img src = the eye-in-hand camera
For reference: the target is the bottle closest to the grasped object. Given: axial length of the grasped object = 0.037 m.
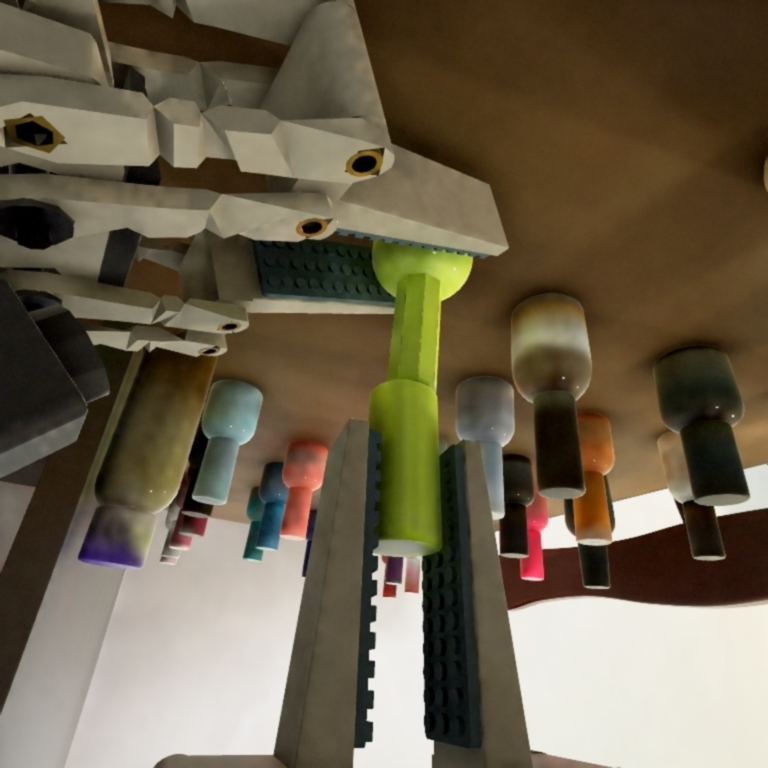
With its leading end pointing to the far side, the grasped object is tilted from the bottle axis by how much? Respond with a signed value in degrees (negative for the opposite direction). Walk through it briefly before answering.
Leading end at (403, 396)
30 mm back along its center line: (401, 516)
If it were straight, that would be at (393, 518)
The difference has a component of 1.9 px to the near side
At about 1.07 px/mm, that's 1.9 / 1.07 = 1.8 mm
Its tail end leans asin(1.8 / 30) = 3° that way, so its leading end points to the far side
Answer: 3
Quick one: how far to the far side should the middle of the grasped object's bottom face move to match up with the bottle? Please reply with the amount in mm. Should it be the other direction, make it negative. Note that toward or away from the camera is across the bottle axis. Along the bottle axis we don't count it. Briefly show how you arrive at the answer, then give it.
Leading end at (403, 396), bottle at (411, 388)
Gap along the axis ≈ 3.1 mm
Pushed straight on, it lands at (404, 385)
Its miss has a component of 3.0 px to the near side
Scale that way ≈ 1.87 px/mm
Offset = 3.0 / 1.87 = 1.6 mm
Answer: 1.6
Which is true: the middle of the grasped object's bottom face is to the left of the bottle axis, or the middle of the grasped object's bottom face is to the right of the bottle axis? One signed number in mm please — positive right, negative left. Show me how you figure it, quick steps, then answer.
Leading end at (403, 396), bottle at (411, 388)
Gap along the axis ≈ 3.1 mm
Pushed straight on, it lands at (404, 385)
Its miss has a component of 7.5 px left
Scale that way ≈ 3.99 px/mm
Offset = 7.5 / 3.99 = 1.9 mm
Answer: -1.9
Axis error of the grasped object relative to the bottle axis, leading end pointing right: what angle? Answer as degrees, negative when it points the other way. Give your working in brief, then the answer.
Leading end at (403, 396)
30 mm back along its center line: (401, 516)
If it were straight, that would be at (393, 518)
The difference has a component of 7.8 px right
At about 4.63 px/mm, that's 7.8 / 4.63 = 1.7 mm
Its tail end leans asin(1.7 / 30) = 3° that way, so its leading end points left
Answer: -3
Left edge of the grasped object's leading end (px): (369, 395)
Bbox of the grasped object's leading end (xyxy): [369, 378, 437, 412]
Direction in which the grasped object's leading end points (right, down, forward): [0.04, -0.85, 0.52]
